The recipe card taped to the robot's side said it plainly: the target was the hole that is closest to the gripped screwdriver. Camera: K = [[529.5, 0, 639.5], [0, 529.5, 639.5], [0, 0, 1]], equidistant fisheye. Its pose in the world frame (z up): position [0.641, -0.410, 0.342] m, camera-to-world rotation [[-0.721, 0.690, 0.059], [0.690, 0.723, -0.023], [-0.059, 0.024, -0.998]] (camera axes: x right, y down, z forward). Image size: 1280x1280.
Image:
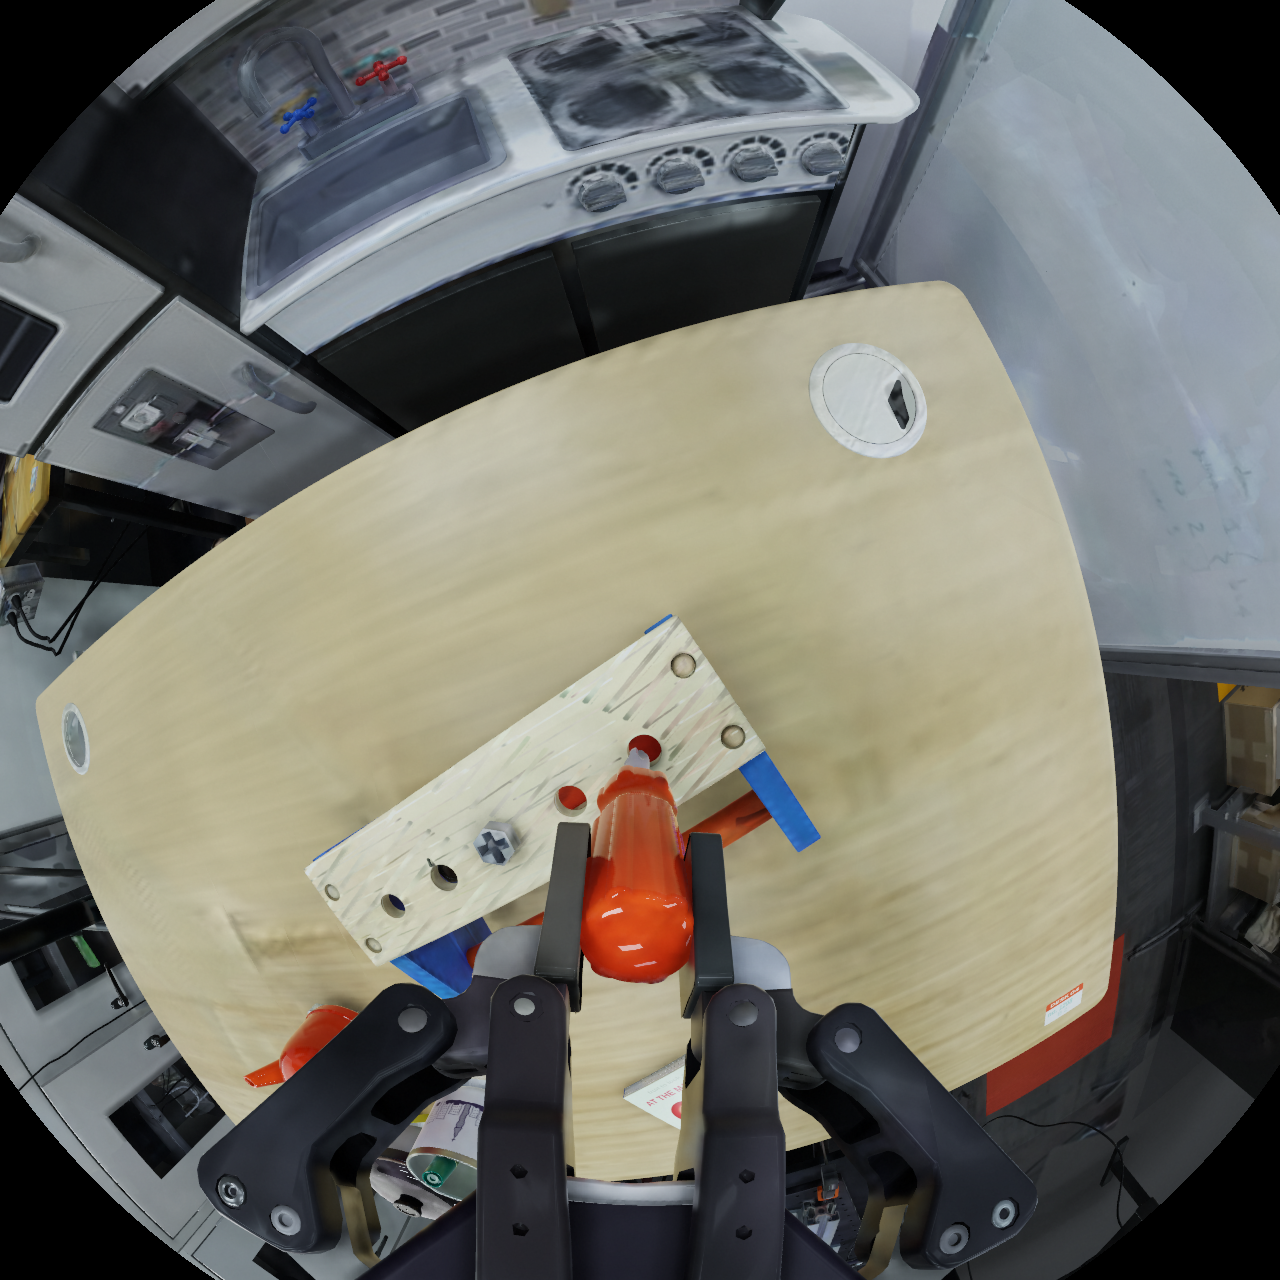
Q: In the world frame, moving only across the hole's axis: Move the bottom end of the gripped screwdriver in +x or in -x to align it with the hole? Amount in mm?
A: -x, 2.5 mm
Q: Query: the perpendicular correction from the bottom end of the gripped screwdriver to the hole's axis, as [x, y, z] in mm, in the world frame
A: [-2.5, 1.9, 0.0]
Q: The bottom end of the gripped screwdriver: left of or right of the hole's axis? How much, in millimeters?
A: Left, 3.1 mm
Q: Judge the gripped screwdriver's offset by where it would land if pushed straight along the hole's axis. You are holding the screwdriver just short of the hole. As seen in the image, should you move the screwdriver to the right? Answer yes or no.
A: Yes
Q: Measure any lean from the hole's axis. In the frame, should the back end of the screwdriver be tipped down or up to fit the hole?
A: up
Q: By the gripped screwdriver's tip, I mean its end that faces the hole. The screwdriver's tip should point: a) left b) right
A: b
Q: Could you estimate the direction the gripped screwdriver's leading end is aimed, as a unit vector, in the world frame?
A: [0.02, -0.08, -1.00]
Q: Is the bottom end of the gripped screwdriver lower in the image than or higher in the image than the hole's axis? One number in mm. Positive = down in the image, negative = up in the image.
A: 0.3
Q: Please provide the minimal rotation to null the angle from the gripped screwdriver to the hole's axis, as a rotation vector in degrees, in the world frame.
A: [5, 1, 0]
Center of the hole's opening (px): (644, 751)
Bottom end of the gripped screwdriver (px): (636, 752)
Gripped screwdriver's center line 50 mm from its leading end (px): (637, 794)
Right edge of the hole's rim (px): (661, 751)
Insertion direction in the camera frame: [0.06, -0.02, 1.00]
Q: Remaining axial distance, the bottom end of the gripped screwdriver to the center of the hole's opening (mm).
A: Hard to tell when looking along the axis: probably 0 to 22 mm. A side view would settle it.
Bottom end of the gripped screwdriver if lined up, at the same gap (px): (644, 752)
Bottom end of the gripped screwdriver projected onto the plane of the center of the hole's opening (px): (636, 752)
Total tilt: 5 degrees
